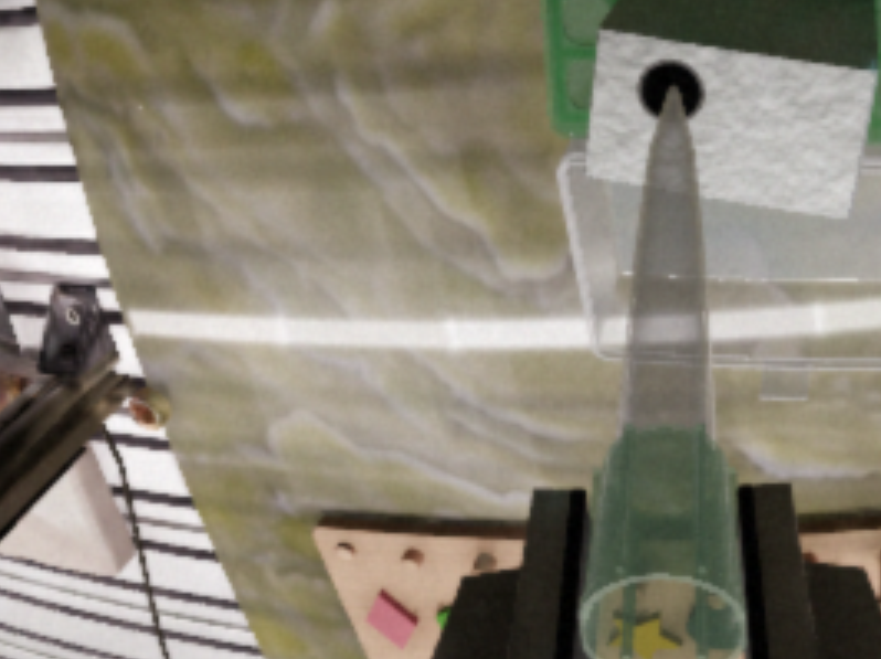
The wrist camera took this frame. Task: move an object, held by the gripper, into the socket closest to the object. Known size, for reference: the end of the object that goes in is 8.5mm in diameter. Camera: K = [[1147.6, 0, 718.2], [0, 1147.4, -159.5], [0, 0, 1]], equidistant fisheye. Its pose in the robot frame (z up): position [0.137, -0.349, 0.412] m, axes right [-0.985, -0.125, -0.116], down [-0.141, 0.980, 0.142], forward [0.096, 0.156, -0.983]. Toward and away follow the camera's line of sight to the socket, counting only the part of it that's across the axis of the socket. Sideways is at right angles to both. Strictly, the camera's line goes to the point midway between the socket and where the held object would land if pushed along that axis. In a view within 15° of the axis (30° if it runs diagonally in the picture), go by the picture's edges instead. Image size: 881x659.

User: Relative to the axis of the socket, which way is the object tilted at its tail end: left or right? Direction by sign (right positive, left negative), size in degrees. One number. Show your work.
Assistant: Leading end at (673, 89)
50 mm back along its center line: (671, 186)
If it were straight, that would be at (627, 193)
The difference has a component of 37.1 px right
At about 6.06 px/mm, that's 37.1 / 6.06 = 6.1 mm
Its tail end leans asin(6.1 / 50) = 7° that way, so its leading end points left
=> 7
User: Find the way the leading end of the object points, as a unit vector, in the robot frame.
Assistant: [0.14, 0.05, -0.99]
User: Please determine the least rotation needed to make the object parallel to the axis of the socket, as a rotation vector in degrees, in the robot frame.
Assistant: [-3, 8, 0]
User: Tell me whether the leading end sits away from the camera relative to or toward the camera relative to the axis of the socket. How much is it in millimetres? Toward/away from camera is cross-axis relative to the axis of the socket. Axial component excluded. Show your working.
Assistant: Leading end at (673, 89), socket at (670, 91)
Gap along the axis ≈ 2.3 mm
Pushed straight in, it lands at (675, 85)
Its miss has a component of 7.7 px toward the camera
Scale that way ≈ 4.41 px/mm
Offset = 7.7 / 4.41 = 1.7 mm
=> toward, 1.7 mm
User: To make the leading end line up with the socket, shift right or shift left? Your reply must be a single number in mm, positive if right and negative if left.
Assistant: -0.3
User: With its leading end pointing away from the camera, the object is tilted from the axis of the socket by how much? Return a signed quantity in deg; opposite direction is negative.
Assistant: 5
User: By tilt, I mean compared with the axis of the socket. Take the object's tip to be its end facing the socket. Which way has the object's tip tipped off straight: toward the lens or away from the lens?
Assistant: Away from the lens, by 5°.
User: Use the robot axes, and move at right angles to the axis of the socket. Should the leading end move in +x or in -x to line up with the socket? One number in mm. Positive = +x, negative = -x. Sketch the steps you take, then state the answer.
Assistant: Move right ≈ -0.3 mm, along [-0.96, 0.27, 0.00]
Move away from the camera ≈ 1.7 mm, along [0.27, 0.96, 0.00]
x: -0.3 × -0.96 + 1.7 × 0.27 = 0.7 mm
=> 0.7
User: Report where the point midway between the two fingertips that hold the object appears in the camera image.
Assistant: (665, 552)
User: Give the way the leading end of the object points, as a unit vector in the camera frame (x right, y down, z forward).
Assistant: [-0.03, -0.11, 0.99]
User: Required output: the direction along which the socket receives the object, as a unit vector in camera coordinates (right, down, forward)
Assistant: [0.12, -0.14, 0.98]
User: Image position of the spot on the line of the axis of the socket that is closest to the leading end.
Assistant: (669, 95)
